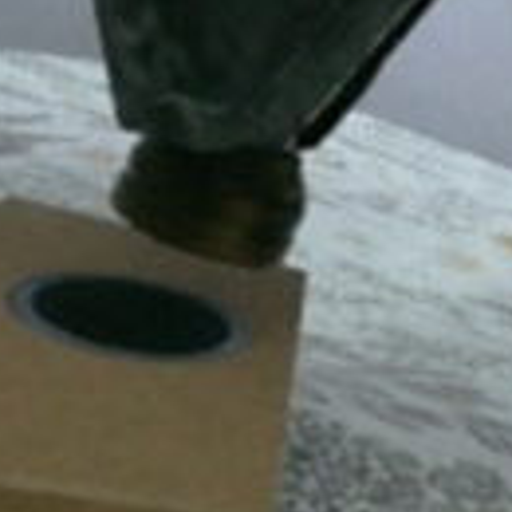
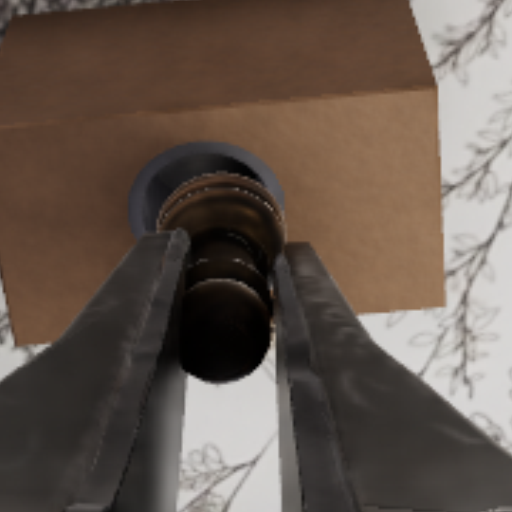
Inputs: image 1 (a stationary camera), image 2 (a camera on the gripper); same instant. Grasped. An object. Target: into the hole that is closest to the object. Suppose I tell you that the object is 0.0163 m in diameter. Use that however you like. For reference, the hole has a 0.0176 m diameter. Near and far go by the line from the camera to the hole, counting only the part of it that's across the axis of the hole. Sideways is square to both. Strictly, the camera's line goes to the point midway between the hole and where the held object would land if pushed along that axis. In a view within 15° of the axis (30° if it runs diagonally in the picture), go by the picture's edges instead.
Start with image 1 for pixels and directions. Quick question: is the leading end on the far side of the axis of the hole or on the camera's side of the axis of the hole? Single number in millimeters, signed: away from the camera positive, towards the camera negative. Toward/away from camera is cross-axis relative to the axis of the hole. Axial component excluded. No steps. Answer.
-3
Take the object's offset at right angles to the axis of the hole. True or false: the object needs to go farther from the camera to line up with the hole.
True
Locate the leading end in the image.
(199, 230)
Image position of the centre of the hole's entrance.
(136, 314)
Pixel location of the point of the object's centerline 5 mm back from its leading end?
(221, 184)
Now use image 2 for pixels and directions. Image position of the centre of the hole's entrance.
(206, 210)
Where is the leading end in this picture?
(221, 231)
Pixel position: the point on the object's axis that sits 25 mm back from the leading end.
(220, 338)
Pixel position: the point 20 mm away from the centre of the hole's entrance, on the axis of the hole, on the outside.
(204, 301)
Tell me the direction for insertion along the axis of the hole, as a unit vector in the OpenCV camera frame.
[-0.03, -0.40, 0.92]
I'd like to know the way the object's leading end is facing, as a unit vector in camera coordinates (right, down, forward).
[-0.03, -0.28, 0.96]
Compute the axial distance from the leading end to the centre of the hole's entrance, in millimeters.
11 mm
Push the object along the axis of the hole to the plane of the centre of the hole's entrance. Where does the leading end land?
(221, 187)
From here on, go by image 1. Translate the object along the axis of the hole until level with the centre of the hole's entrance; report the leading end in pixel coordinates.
(169, 331)
